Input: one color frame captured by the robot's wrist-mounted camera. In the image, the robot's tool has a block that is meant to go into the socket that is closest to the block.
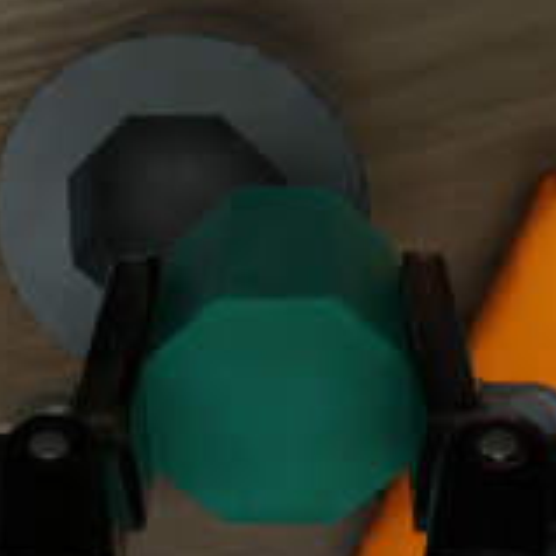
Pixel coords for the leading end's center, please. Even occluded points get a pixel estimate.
(284, 287)

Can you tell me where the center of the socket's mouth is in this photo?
(177, 222)

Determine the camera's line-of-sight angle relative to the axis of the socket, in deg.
19

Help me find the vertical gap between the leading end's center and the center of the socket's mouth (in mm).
5.1

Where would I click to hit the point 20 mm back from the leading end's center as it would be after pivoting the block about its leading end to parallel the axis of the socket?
(285, 336)

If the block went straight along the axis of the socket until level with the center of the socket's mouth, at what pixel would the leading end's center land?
(283, 276)

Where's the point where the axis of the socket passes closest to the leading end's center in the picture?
(174, 231)

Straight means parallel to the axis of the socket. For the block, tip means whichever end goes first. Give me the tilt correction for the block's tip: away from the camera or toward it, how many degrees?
Away from the camera, 5°

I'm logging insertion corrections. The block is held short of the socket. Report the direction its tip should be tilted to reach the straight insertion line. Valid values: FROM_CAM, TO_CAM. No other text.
FROM_CAM

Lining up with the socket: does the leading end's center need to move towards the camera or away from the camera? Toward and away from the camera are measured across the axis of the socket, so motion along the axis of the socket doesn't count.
towards

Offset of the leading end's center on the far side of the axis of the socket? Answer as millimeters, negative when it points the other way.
+7.4
